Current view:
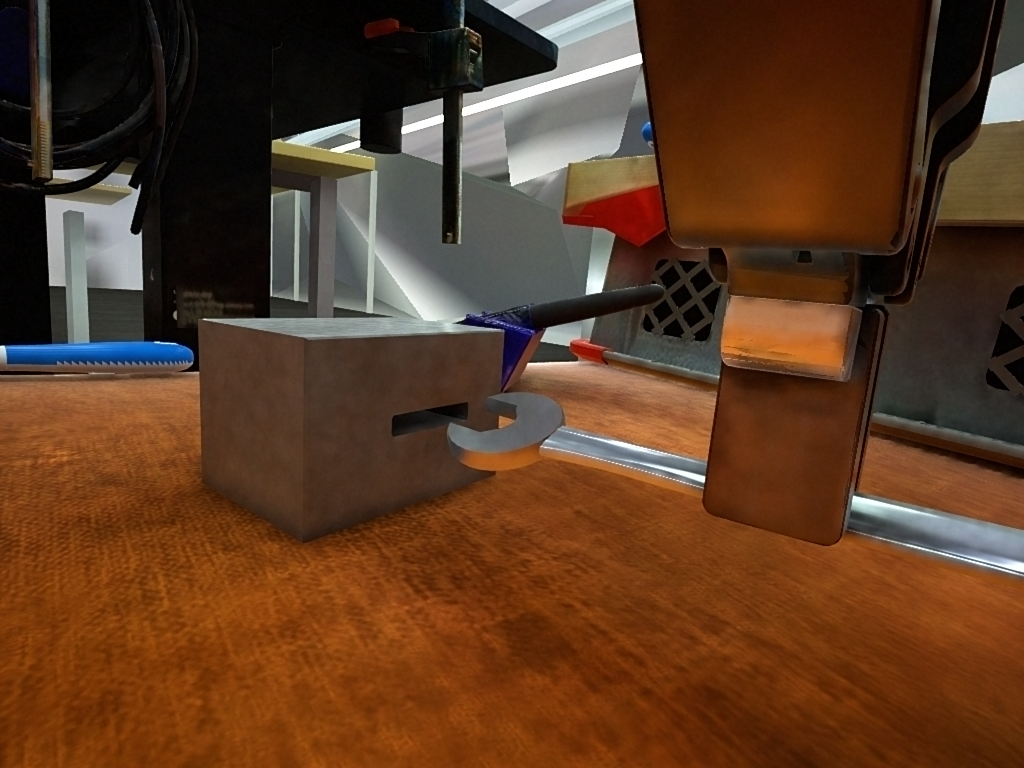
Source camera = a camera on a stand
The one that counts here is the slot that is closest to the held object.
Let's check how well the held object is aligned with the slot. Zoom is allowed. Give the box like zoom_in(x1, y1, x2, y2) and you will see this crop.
zoom_in(320, 260, 750, 690)
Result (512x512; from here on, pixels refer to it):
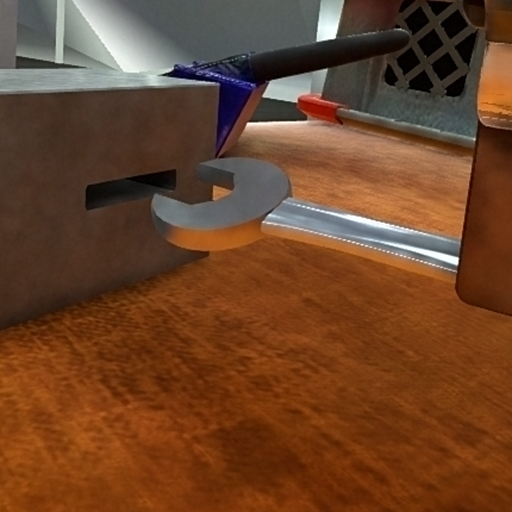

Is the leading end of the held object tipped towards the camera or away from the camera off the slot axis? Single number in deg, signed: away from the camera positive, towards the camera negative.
+1

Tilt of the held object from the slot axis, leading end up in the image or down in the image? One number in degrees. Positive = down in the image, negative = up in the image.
0

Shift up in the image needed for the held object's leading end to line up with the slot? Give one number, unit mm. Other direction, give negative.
-2.2

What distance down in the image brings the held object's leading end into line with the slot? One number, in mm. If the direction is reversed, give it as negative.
+2.2

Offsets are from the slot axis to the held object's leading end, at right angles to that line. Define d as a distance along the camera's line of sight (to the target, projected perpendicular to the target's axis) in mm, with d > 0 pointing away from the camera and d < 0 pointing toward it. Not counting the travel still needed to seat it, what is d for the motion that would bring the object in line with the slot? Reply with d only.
3.3

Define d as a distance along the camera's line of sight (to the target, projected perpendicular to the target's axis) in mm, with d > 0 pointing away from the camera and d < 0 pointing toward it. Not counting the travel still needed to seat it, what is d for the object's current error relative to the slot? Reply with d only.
-3.3

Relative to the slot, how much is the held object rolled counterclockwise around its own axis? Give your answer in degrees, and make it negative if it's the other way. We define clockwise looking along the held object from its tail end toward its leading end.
+21

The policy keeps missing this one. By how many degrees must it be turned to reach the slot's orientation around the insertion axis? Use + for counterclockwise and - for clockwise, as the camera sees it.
-21°

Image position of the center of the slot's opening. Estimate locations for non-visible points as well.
(134, 188)

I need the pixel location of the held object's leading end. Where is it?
(173, 188)

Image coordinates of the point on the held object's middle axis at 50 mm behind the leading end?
(390, 242)

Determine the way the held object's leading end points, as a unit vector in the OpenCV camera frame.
[-0.79, -0.16, 0.59]

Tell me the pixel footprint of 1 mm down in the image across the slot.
4.4

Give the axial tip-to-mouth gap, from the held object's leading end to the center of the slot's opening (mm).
13.9 mm

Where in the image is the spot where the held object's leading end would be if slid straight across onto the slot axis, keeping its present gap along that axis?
(180, 200)

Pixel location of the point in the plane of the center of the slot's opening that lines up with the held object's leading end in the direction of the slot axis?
(126, 176)

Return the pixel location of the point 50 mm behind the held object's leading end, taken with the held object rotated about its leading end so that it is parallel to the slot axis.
(392, 241)
